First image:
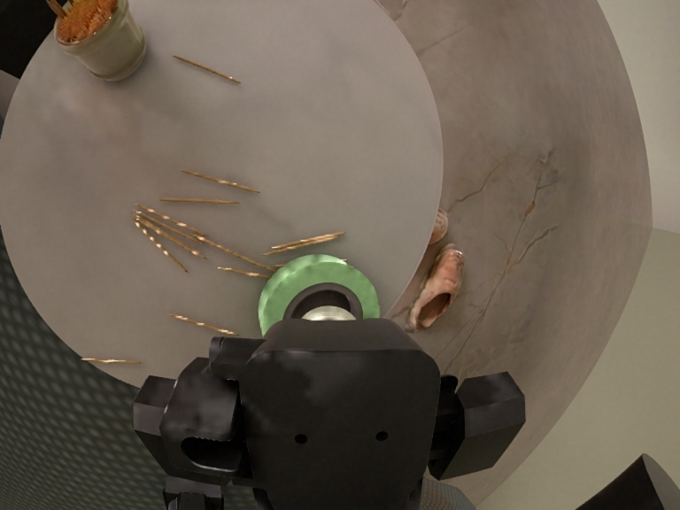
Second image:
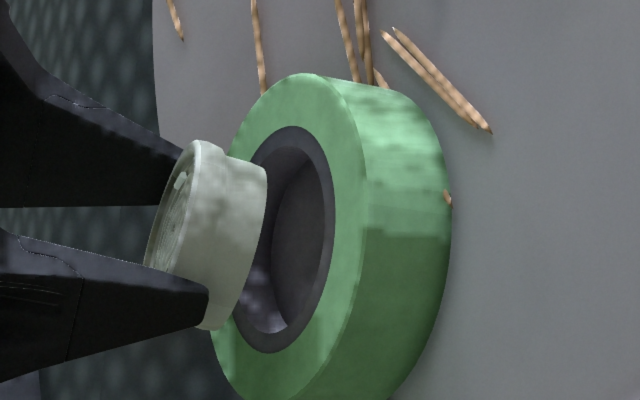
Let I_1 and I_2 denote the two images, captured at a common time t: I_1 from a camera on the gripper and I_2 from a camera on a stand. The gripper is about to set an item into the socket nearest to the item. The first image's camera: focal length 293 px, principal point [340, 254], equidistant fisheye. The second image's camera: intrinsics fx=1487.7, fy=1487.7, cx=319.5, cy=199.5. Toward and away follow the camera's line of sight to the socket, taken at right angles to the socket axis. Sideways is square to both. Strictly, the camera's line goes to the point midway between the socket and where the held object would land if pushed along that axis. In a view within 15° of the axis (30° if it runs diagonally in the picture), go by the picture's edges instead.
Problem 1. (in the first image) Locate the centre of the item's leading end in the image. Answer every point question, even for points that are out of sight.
[328, 335]
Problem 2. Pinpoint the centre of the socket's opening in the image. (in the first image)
[324, 322]
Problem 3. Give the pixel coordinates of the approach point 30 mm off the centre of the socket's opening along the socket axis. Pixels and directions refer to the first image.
[337, 341]
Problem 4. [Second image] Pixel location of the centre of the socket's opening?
[277, 238]
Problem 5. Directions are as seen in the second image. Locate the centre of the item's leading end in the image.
[236, 248]
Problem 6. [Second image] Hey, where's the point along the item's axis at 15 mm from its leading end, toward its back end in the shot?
[184, 233]
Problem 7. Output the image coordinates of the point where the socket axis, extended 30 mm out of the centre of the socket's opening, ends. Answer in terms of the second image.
[177, 225]
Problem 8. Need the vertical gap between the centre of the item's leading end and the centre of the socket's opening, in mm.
10
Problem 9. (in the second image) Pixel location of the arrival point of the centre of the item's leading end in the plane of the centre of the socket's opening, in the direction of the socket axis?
[269, 252]
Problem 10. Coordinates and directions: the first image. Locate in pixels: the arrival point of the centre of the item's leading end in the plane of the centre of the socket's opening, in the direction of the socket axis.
[324, 329]
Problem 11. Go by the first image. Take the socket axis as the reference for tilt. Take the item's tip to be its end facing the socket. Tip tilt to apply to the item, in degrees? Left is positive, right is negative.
+15°
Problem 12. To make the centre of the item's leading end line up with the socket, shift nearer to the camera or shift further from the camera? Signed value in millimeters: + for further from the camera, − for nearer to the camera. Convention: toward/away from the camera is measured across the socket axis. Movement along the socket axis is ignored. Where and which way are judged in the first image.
-5
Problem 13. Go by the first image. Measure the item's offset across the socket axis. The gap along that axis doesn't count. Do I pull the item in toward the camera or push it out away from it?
Pull it in toward the camera, 5 mm.
